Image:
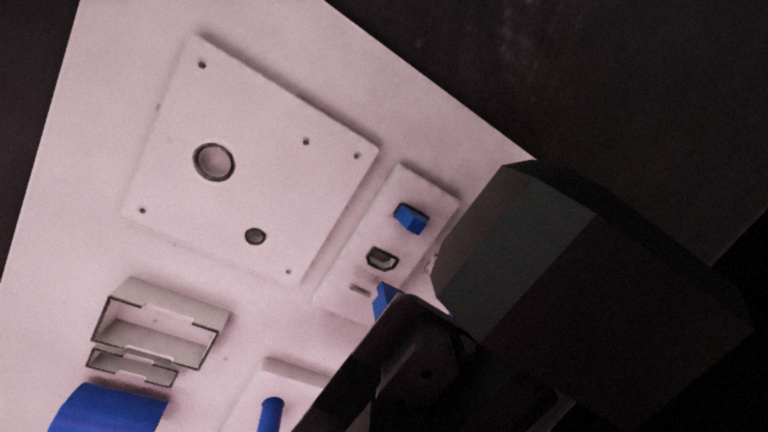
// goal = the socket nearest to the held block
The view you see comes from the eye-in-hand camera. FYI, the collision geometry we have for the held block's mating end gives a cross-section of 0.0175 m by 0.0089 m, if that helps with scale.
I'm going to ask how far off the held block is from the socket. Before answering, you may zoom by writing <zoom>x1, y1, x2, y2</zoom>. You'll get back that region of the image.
<zoom>350, 230, 450, 330</zoom>
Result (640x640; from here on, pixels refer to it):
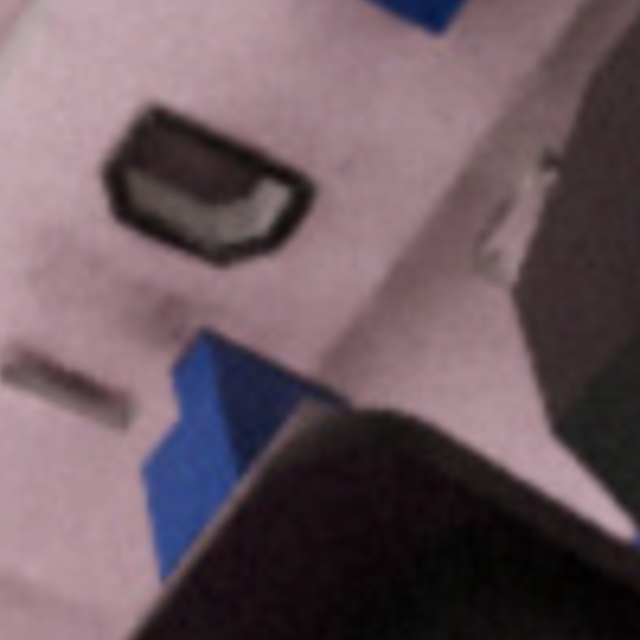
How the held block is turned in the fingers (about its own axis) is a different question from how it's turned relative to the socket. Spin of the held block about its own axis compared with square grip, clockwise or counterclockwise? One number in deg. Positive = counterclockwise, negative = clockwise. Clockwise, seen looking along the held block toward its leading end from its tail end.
-1
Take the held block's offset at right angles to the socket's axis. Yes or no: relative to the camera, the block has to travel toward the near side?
Yes
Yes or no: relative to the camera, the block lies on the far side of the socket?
Yes
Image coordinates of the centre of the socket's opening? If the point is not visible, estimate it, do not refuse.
[201, 192]
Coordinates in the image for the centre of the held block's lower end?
[251, 396]
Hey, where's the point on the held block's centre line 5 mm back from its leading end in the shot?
[260, 429]
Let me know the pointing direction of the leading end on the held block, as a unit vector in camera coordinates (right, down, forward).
[-0.14, -0.38, 0.91]
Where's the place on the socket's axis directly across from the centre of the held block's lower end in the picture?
[242, 348]
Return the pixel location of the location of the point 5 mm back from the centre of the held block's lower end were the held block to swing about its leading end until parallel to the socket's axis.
[260, 429]
